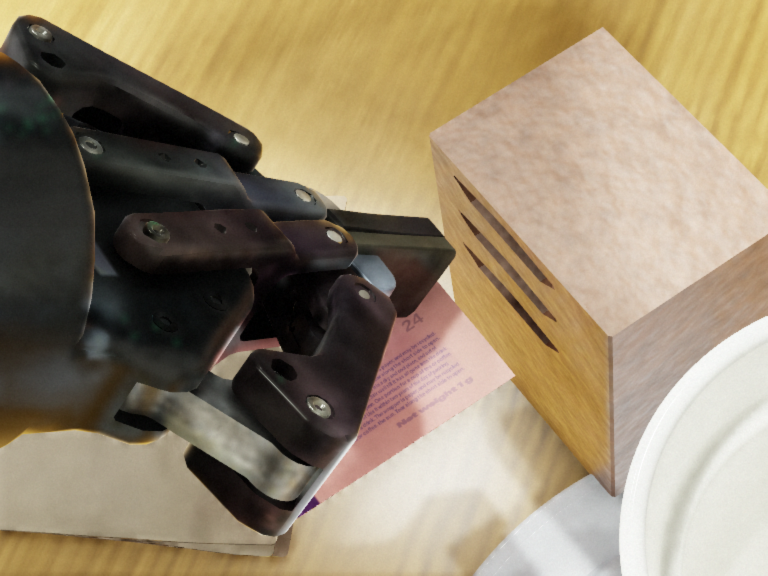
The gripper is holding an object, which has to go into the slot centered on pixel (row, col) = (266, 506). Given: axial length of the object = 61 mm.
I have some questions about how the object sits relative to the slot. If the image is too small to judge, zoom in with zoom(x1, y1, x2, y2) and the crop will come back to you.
zoom(340, 80, 710, 450)
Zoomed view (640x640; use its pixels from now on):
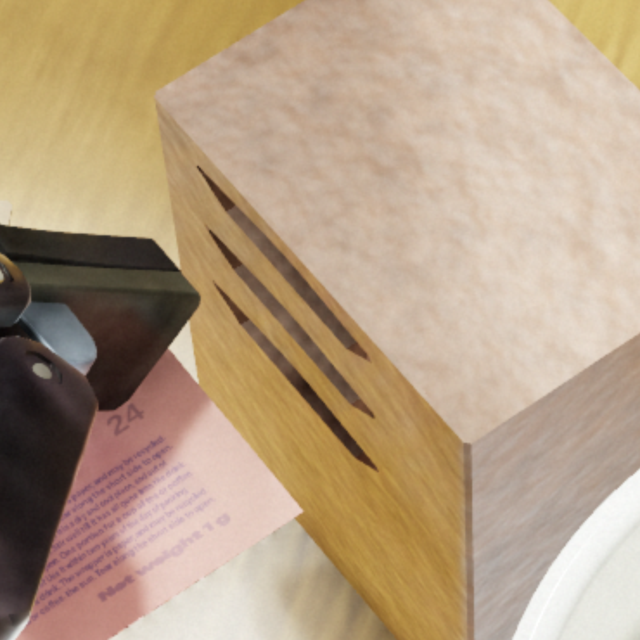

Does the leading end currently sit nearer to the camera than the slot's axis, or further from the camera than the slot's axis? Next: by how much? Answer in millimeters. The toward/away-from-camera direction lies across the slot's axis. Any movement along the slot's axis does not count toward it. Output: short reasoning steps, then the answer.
Leading end at [226, 417], slot at [288, 322]
Gap along the axis ≈ 14.4 mm
Pushed straight in, it lands at [314, 360]
Its miss has a component of 1.3 px nearer to the camera
Scale that way ≈ 2.07 px/mm
Offset = 1.3 / 2.07 = 0.6 mm
Answer: 0.6 mm nearer

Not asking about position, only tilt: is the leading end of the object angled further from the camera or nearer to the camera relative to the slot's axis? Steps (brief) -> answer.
If it were straight, the object would be seen about 76° from end-on
It's seen about 80° from end-on
Its back end leans 80 - 76 = 4° further from the camera, so its leading end points nearer to the camera
Answer: Nearer

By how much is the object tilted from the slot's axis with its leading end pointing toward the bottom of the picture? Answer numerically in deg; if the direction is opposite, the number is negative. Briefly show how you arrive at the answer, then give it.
Leading end at [226, 417]
20 mm back along its center line: [102, 501]
If it were straight, that would be at [102, 497]
The difference has a component of 3.4 px toward the bottom of the picture
At about 7.63 px/mm, that's 3.4 / 7.63 = 0.4 mm
Its back end leans asin(0.4 / 20) = 1° that way, so its leading end points toward the top of the picture
Answer: -1

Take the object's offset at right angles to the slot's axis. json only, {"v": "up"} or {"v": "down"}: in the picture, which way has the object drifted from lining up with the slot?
{"v": "down"}

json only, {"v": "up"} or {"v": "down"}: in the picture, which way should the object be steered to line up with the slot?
{"v": "up"}
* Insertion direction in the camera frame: [0.83, -0.52, 0.22]
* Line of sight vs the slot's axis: 74°
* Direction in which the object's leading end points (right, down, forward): [0.82, -0.55, 0.14]
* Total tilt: 5°
